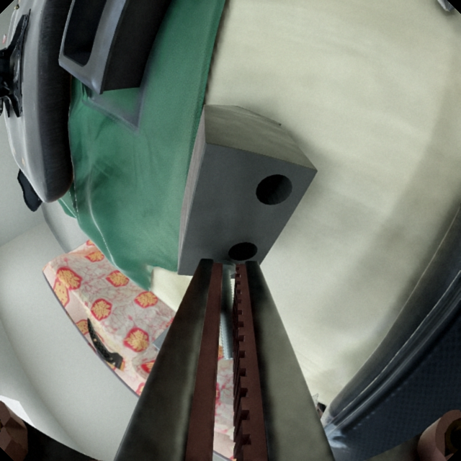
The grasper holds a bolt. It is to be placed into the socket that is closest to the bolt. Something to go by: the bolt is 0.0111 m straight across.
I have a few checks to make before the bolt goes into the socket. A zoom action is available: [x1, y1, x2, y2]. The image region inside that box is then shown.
[150, 220, 330, 400]
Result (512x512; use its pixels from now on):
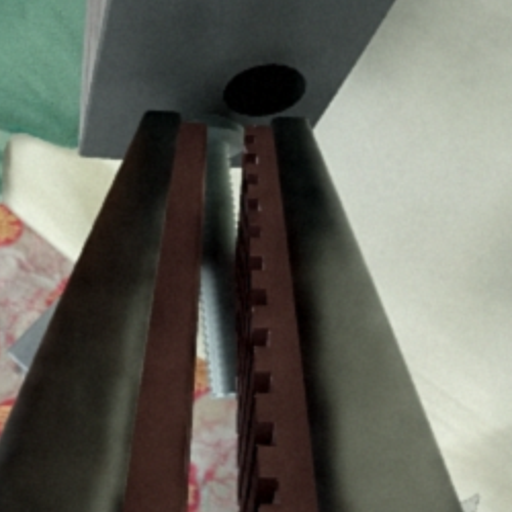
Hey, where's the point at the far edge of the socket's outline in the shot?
x=267, y=115
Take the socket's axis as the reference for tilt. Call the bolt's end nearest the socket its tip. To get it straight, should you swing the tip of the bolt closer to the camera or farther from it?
farther
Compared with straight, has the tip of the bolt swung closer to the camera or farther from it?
closer
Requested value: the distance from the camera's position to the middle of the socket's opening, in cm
8.8 cm
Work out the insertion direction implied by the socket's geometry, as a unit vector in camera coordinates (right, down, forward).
[-0.11, -0.72, 0.68]
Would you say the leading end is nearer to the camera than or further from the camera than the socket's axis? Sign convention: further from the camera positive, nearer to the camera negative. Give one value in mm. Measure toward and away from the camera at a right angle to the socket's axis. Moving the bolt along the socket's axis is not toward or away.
+2
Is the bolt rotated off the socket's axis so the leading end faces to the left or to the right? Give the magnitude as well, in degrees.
right, 1 deg
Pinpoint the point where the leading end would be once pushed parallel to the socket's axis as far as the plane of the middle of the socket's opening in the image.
x=202, y=107
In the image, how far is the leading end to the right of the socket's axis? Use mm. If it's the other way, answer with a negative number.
-9
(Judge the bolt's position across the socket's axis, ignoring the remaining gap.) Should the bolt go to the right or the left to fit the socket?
It should go to the right.
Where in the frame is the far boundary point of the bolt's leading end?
x=208, y=140
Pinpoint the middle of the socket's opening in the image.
x=265, y=91
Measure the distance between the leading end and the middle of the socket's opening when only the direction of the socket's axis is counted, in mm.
3 mm
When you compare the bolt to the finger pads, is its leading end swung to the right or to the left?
left
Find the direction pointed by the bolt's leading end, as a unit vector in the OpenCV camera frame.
[-0.11, -0.80, 0.59]
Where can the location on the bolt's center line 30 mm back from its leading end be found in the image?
x=226, y=337
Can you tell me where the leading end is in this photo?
x=204, y=124
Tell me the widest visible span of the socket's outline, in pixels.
83 px
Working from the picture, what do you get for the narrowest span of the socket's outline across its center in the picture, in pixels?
50 px
